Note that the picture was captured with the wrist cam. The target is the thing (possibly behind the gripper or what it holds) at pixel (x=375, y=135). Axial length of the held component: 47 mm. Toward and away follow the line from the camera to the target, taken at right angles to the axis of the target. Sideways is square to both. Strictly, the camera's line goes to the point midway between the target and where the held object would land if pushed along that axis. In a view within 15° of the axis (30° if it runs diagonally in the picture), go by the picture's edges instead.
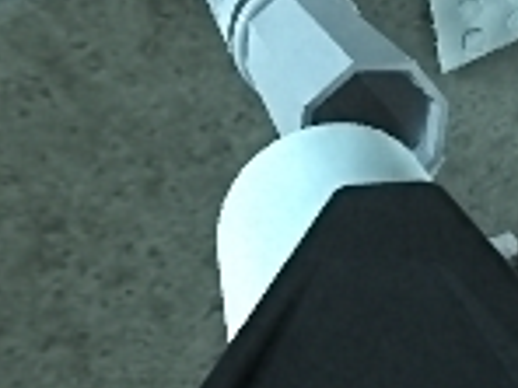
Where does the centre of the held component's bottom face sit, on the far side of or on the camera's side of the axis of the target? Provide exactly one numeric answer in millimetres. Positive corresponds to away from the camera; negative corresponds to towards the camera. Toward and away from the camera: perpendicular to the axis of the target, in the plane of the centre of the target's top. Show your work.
Leading end at (324, 212), target at (375, 135)
Gap along the axis ≈ 4.4 mm
Pushed straight on, it lands at (316, 196)
Its miss has a component of 16.7 px away from the camera
Scale that way ≈ 5.79 px/mm
Offset = 16.7 / 5.79 = 2.9 mm
=> +2.9
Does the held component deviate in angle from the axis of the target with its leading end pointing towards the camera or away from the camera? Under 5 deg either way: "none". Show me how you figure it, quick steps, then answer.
If it were straight, the held component would be seen about 36° from end-on
It's seen about 38° from end-on
Its tail end leans 38 - 36 = 2° away from the camera, so its leading end points towards the camera
=> none
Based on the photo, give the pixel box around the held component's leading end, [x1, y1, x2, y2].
[218, 119, 422, 300]
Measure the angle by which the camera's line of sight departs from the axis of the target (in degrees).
33
